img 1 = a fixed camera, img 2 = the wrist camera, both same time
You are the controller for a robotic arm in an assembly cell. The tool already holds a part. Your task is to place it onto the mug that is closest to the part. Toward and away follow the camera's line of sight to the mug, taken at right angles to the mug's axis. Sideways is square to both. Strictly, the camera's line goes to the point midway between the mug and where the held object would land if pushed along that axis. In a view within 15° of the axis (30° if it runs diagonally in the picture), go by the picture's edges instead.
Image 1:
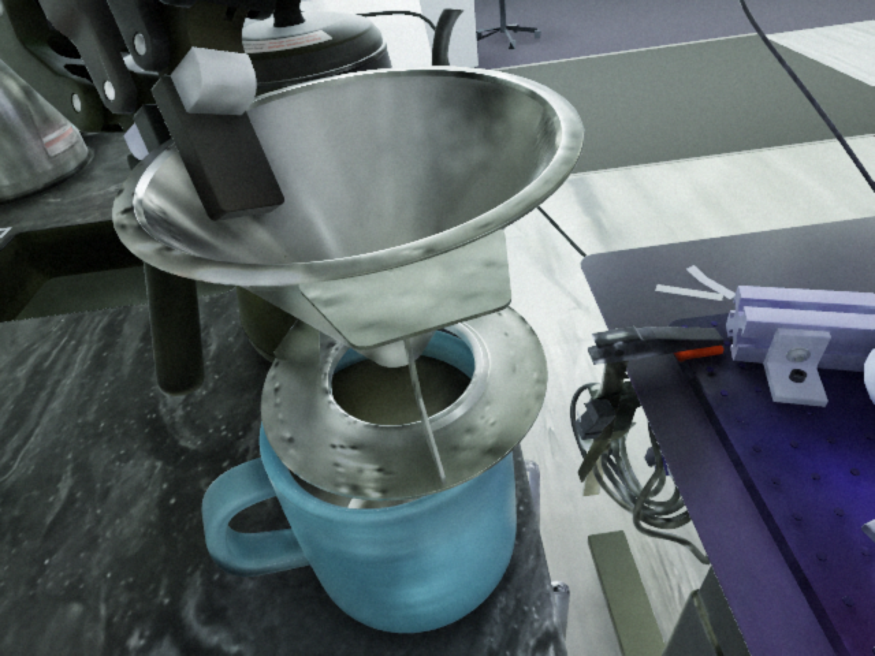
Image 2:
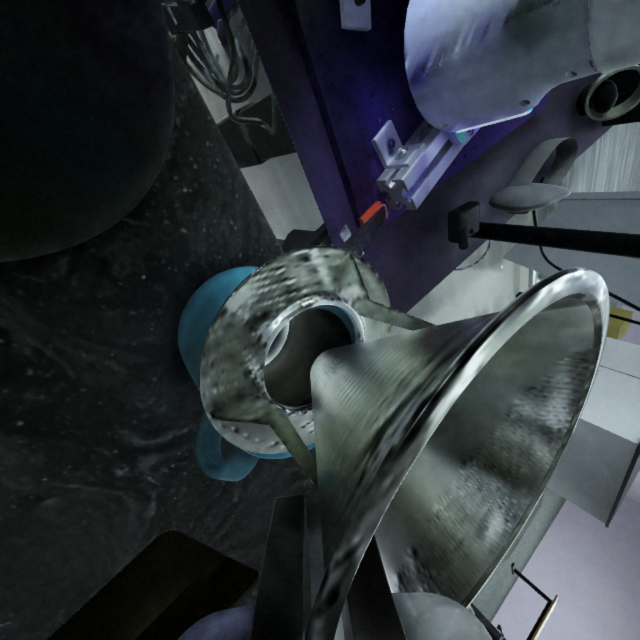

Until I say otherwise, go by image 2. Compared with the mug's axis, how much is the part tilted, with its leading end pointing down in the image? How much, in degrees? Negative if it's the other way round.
-1
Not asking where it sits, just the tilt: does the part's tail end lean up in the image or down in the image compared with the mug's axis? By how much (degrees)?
1 degree down
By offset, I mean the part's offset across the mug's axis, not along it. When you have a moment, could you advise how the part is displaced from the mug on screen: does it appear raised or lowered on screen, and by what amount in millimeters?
Raised, 10.4 mm
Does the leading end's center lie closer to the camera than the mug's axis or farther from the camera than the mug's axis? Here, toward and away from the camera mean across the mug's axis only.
closer
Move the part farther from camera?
Yes
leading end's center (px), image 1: (403, 372)
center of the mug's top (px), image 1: (381, 405)
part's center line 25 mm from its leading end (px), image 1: (390, 317)
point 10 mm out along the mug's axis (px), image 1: (376, 385)
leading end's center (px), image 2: (312, 356)
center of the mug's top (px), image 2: (309, 383)
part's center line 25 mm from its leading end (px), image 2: (348, 383)
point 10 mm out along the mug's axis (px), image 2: (321, 393)
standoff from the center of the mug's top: 0.19 cm
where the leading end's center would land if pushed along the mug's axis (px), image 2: (310, 355)
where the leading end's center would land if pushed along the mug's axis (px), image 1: (404, 376)
